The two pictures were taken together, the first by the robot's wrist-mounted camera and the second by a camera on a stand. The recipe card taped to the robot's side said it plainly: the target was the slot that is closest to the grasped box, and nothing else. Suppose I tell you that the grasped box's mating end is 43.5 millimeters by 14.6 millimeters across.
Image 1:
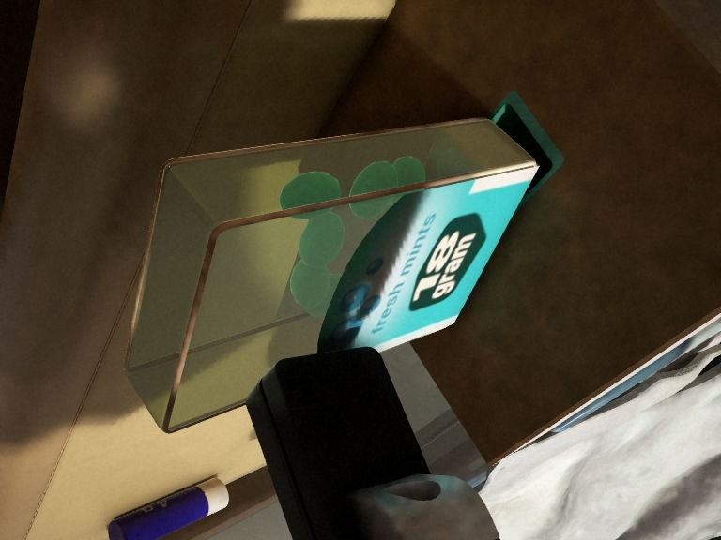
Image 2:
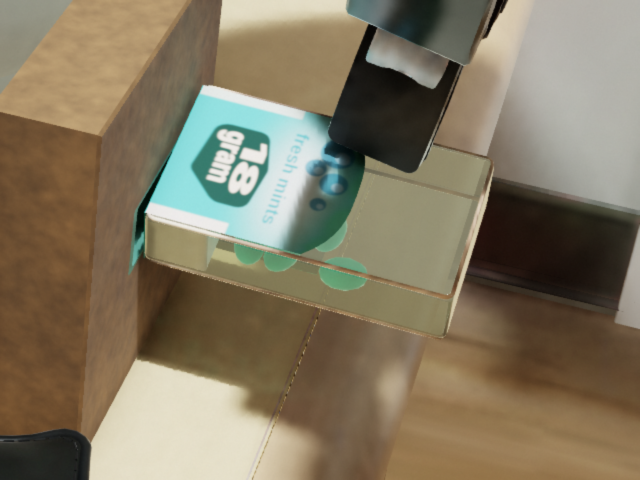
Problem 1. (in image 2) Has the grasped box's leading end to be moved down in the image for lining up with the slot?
yes
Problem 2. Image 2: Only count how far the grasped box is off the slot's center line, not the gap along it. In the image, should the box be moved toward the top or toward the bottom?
Bottom
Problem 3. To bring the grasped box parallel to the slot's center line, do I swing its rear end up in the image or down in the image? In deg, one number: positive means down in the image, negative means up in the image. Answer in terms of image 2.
-1
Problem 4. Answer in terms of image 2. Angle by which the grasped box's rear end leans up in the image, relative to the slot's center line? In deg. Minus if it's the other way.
-1
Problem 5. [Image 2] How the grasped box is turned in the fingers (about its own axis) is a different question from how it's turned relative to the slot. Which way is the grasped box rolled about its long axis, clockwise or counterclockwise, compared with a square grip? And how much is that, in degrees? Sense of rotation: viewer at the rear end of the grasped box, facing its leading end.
16 degrees counterclockwise
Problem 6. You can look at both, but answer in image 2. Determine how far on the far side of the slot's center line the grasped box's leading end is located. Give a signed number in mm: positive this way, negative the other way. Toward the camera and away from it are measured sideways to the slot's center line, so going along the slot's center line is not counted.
-1.2
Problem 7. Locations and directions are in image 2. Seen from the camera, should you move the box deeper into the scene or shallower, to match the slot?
Deeper
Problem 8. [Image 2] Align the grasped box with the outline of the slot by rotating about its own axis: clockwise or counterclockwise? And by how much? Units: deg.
14 degrees clockwise
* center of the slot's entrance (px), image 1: [466, 205]
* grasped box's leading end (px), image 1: [469, 226]
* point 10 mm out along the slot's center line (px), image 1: [432, 215]
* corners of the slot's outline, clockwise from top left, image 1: [507, 100], [556, 163], [431, 294], [394, 239]
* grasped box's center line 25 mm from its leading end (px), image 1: [378, 252]
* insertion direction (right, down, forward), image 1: [0.74, -0.23, 0.63]
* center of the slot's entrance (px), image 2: [165, 186]
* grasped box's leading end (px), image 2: [173, 170]
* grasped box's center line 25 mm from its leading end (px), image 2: [281, 197]
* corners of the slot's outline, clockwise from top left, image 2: [196, 110], [190, 165], [131, 268], [136, 210]
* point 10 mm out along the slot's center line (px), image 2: [207, 197]
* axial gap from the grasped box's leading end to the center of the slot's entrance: 1.2 mm
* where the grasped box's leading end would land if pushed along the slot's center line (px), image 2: [168, 168]
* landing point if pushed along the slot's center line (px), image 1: [473, 225]
